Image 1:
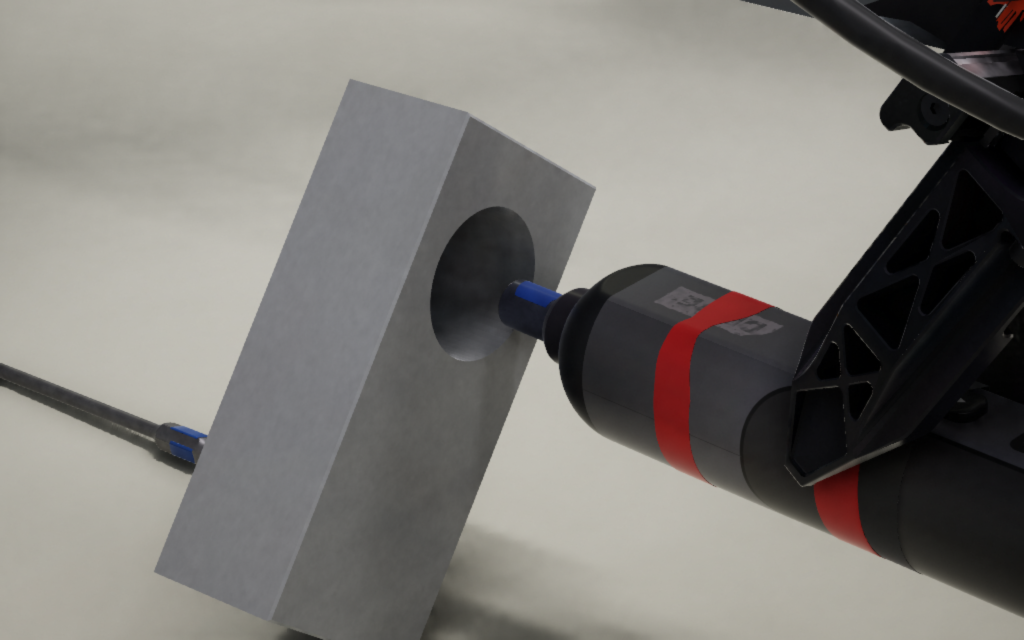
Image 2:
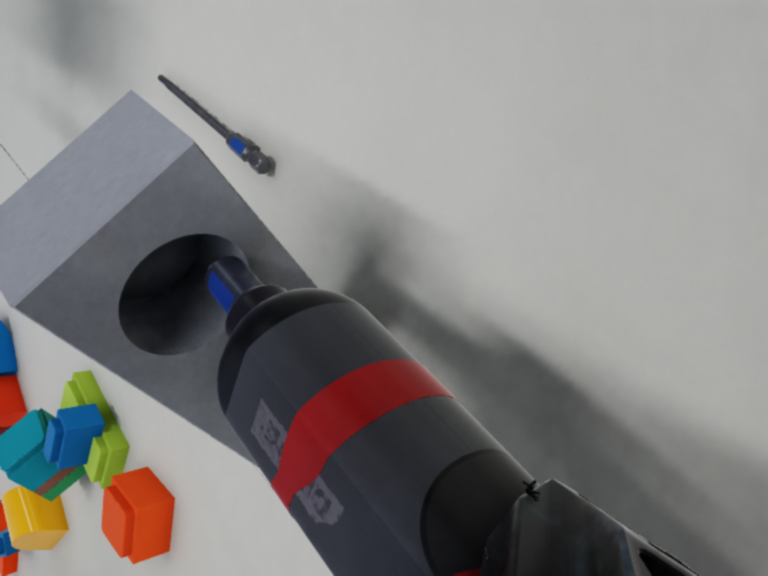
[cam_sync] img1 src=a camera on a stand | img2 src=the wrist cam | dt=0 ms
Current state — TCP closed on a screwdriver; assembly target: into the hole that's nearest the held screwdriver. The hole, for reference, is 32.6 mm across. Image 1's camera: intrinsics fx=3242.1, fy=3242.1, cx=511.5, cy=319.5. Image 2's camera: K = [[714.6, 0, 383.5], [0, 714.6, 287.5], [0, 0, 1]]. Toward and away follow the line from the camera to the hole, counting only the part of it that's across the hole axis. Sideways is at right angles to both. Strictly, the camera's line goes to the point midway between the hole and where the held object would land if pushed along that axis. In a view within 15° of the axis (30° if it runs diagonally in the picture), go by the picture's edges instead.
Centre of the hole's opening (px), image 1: (483, 284)
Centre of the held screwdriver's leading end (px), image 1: (515, 302)
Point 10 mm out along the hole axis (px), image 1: (520, 296)
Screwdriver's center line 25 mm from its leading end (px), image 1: (601, 338)
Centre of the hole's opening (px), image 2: (188, 296)
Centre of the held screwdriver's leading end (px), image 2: (224, 273)
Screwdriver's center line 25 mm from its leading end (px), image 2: (277, 338)
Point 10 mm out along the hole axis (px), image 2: (208, 318)
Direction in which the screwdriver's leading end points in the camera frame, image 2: [-0.59, -0.56, 0.58]
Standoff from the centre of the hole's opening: 2.0 mm
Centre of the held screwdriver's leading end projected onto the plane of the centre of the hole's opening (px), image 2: (220, 269)
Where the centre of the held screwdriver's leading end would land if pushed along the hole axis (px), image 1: (507, 300)

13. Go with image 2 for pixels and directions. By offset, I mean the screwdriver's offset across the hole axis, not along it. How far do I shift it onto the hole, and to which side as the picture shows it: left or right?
9.6 mm to the left

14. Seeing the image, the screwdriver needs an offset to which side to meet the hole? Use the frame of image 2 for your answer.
The left

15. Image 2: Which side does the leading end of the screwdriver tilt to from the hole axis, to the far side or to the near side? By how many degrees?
4° to the near side

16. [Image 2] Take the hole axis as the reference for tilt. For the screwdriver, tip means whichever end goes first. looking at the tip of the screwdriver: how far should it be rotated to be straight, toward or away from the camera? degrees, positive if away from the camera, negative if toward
+4°

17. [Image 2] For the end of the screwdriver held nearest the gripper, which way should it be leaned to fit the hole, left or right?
right
